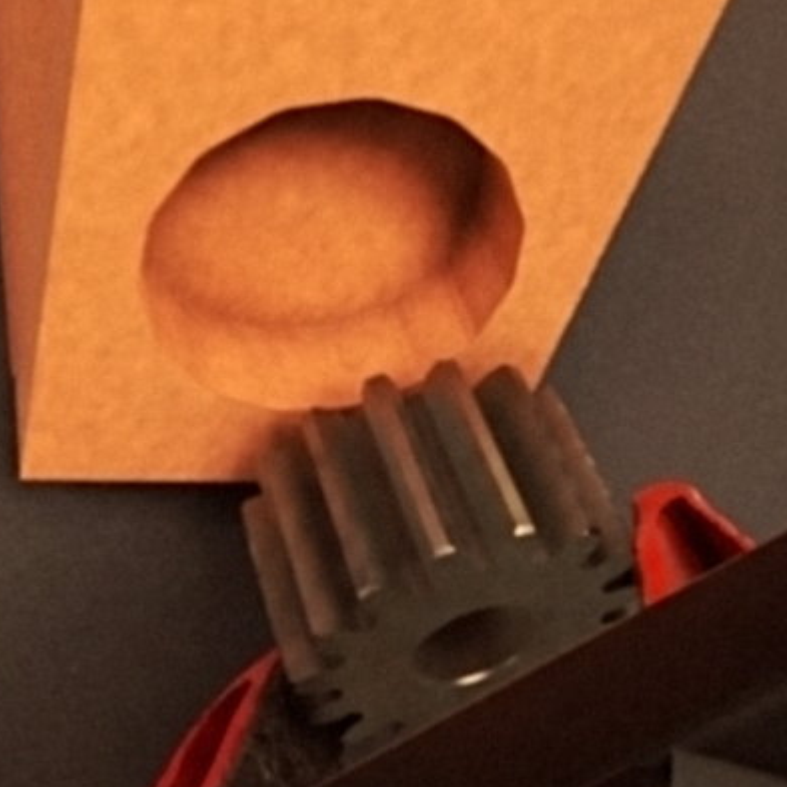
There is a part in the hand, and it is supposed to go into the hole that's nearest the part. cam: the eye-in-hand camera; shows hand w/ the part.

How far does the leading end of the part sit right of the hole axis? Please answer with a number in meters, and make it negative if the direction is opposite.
0.0001
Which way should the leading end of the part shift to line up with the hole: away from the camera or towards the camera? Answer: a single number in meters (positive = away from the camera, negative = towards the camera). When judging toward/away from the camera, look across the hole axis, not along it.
-0.0298
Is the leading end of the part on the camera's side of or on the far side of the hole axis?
far side
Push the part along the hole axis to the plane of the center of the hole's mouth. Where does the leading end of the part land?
[395, 437]
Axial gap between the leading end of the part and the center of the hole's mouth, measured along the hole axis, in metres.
0.0070 m
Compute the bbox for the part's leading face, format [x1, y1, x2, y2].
[241, 357, 567, 580]
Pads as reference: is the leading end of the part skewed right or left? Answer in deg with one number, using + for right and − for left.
-0.1
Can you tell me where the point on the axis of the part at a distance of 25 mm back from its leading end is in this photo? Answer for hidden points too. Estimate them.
[475, 646]
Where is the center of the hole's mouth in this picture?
[338, 271]
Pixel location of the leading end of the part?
[409, 478]
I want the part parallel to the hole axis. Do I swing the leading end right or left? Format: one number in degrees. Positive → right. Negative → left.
2.1
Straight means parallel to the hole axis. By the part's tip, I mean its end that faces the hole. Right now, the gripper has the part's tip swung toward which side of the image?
Left
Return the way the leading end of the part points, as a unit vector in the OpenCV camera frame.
[-0.32, -0.72, 0.62]
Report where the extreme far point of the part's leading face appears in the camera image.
[437, 562]
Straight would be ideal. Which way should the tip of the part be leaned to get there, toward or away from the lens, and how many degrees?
Away from the lens, 2.9°
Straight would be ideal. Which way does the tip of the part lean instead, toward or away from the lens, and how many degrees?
Toward the lens, 2.9°
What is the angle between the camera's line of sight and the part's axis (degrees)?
54.2°
